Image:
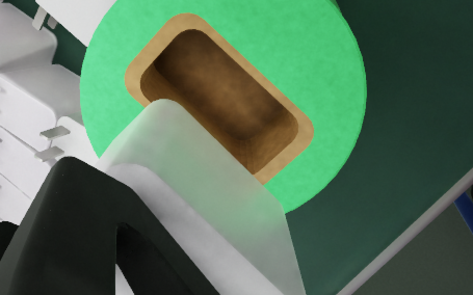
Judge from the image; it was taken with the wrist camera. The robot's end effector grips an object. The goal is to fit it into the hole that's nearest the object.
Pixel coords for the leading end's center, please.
(196, 185)

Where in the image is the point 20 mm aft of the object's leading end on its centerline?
(191, 216)

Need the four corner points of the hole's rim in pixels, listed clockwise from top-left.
(190, 19), (307, 128), (245, 183), (131, 85)

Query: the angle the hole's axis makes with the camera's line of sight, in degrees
20

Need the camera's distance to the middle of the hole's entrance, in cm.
16.9 cm

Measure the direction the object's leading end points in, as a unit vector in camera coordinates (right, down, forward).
[0.08, -0.28, 0.96]

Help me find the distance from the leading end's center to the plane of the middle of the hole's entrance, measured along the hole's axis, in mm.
36.9

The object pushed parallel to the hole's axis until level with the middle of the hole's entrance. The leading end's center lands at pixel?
(202, 134)

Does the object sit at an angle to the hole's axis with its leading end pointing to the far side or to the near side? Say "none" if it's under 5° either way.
far side

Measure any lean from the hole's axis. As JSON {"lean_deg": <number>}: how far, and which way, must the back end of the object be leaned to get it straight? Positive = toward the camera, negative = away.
{"lean_deg": -6}

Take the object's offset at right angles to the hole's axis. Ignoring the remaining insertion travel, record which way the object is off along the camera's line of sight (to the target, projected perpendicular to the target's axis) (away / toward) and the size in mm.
Away, 10.8 mm
